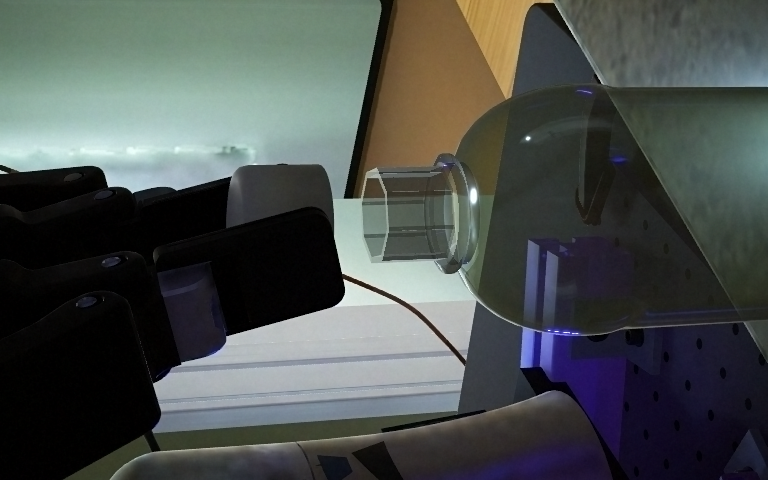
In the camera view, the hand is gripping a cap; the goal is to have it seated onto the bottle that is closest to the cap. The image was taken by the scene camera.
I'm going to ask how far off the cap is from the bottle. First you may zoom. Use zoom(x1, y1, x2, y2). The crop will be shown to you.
zoom(220, 120, 440, 340)
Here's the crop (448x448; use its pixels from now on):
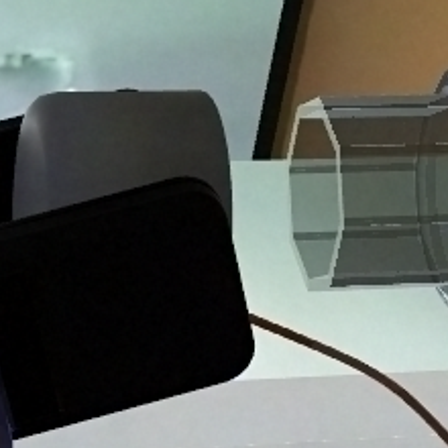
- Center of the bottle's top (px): (313, 195)
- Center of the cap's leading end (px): (202, 216)
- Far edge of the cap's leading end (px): (174, 217)
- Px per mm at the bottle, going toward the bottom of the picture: 8.9
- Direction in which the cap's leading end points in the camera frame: [0.96, -0.01, 0.28]
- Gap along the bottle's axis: 12.9 mm
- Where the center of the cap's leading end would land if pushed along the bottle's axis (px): (313, 213)

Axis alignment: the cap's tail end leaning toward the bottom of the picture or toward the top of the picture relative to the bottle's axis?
Up

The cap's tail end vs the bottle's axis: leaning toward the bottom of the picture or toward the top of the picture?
Up

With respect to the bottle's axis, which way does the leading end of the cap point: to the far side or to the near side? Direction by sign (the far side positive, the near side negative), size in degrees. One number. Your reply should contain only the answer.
-1

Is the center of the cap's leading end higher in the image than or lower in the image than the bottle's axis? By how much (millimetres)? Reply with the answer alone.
2.0 mm lower

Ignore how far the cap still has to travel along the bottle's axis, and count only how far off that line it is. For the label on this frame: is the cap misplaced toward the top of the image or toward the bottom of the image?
Bottom
